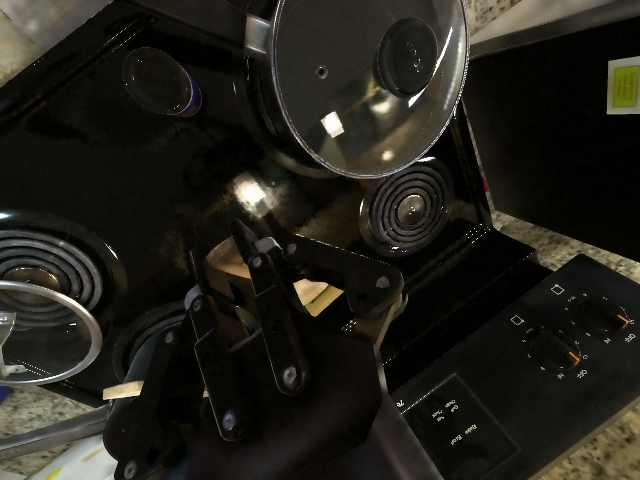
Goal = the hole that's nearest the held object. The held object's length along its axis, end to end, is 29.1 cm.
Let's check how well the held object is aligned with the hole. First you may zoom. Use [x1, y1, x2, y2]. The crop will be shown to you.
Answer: [270, 230, 370, 330]
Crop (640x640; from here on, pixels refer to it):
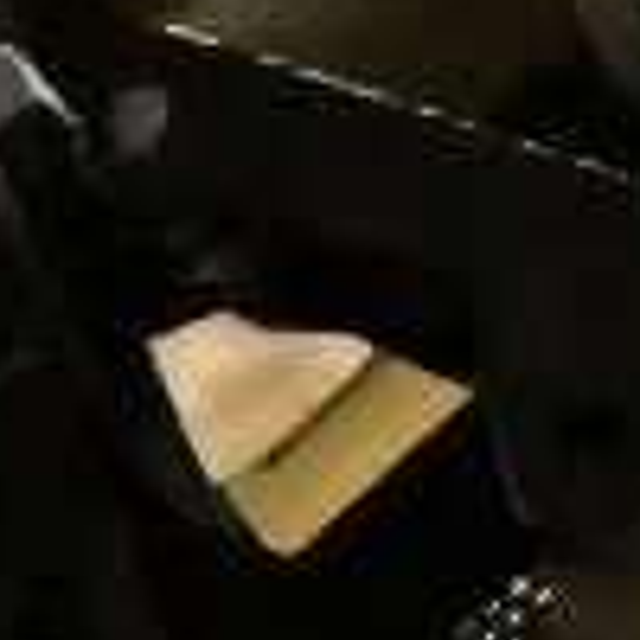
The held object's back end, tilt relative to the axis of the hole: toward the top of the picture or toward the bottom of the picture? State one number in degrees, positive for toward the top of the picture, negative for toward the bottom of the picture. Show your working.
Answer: Leading end at [305, 407]
50 mm back along its center line: [260, 386]
If it were straight, that would be at [234, 356]
The difference has a component of 32.1 px toward the bottom of the picture
At about 4.24 px/mm, that's 32.1 / 4.24 = 7.6 mm
Its back end leans asin(7.6 / 50) = 9° that way, so its leading end points toward the top of the picture
Final answer: -9
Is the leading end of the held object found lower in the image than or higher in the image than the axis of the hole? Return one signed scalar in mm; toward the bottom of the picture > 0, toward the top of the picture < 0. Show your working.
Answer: Leading end at [305, 407], hole at [324, 395]
Gap along the axis ≈ 7.5 mm
Pushed straight in, it lands at [314, 414]
Its miss has a component of 18.1 px toward the bottom of the picture
Scale that way ≈ 3.77 px/mm
Offset = 18.1 / 3.77 = 4.8 mm
Final answer: 4.8
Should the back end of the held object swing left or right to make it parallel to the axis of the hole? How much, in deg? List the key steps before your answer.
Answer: Leading end at [305, 407]
50 mm back along its center line: [260, 386]
If it were straight, that would be at [234, 356]
The difference has a component of 25.6 px right
At about 4.06 px/mm, that's 25.6 / 4.06 = 6.3 mm
Its back end leans asin(6.3 / 50) = 7° that way, so its leading end points left
Final answer: 7 degrees left
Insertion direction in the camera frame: [0.32, 0.42, 0.85]
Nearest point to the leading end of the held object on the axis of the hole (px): [315, 388]
